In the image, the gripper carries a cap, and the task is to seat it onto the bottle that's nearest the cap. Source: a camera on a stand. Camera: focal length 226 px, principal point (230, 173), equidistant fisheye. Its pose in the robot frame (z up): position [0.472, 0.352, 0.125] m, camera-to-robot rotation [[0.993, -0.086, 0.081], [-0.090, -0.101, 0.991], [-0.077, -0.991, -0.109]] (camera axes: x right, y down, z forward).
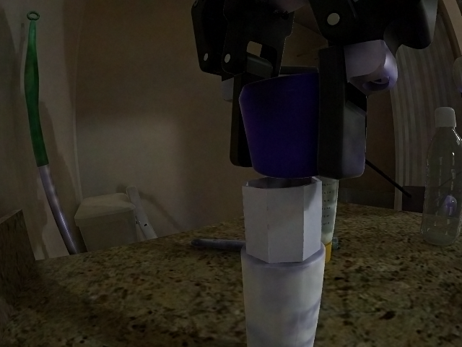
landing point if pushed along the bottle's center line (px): (301, 180)
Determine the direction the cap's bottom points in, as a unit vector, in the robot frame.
[0.14, 0.19, -0.97]
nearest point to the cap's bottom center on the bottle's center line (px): (280, 163)
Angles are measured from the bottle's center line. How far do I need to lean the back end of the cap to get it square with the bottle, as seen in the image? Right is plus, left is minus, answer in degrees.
4°
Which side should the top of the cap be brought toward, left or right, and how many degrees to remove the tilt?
Right, 4°
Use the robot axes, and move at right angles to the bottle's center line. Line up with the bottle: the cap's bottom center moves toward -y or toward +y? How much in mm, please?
3.3 mm +y
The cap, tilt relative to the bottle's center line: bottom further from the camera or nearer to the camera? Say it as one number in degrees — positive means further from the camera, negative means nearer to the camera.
13
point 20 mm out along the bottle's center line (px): (277, 128)
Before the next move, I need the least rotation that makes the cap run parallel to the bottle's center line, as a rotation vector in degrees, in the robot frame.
[-11, 8, 0]
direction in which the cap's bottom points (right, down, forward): [0.20, 0.93, 0.31]
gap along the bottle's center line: 6.7 mm
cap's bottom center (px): (300, 162)
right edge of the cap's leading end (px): (346, 157)
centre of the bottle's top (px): (281, 181)
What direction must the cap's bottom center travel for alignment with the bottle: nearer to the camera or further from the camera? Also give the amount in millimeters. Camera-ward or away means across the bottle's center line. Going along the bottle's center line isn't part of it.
Hard to tell from this view: somewhere between 6.0 mm nearer and 4.0 mm further. I'd look again from closer, or from another side.
